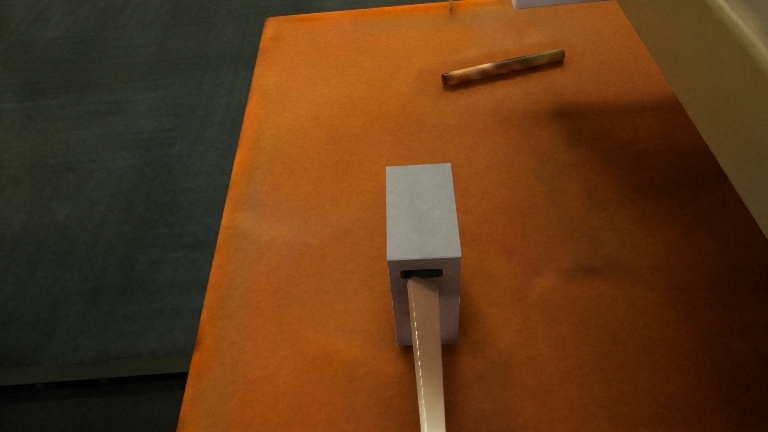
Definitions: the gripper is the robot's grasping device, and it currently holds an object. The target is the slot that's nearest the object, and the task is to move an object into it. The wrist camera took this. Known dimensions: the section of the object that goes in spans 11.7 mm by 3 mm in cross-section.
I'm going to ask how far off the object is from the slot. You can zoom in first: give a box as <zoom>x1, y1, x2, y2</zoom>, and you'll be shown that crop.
<zoom>380, 250, 540, 410</zoom>
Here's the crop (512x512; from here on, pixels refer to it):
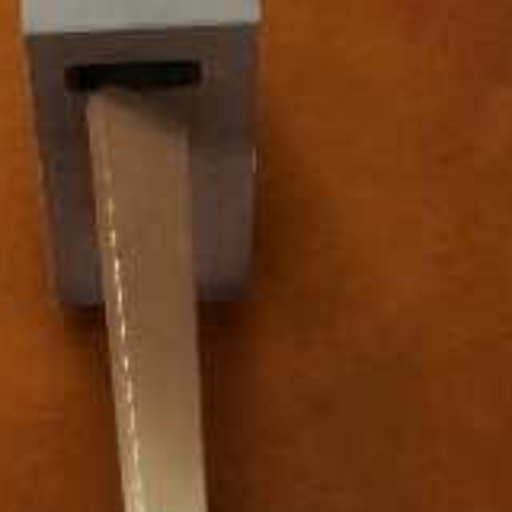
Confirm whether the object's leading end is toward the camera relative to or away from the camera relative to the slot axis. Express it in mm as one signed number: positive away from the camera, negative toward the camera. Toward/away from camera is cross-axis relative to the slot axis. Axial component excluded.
0.3
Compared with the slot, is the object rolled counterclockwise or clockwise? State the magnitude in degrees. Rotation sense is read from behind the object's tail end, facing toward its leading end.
clockwise, 28°
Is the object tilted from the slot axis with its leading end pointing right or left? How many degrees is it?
left, 1°
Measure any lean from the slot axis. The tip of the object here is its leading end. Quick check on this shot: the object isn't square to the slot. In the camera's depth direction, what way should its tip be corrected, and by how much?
Toward the camera, 12°
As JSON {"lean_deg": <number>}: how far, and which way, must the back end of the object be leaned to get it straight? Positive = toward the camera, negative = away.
{"lean_deg": -12}
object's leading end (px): (135, 100)
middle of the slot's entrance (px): (133, 75)
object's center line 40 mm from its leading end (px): (156, 386)
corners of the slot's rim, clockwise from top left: (75, 67), (190, 61), (190, 84), (77, 89)
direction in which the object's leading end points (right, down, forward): [0.00, -0.60, 0.80]
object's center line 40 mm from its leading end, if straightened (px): (155, 430)
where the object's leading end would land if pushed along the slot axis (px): (134, 77)
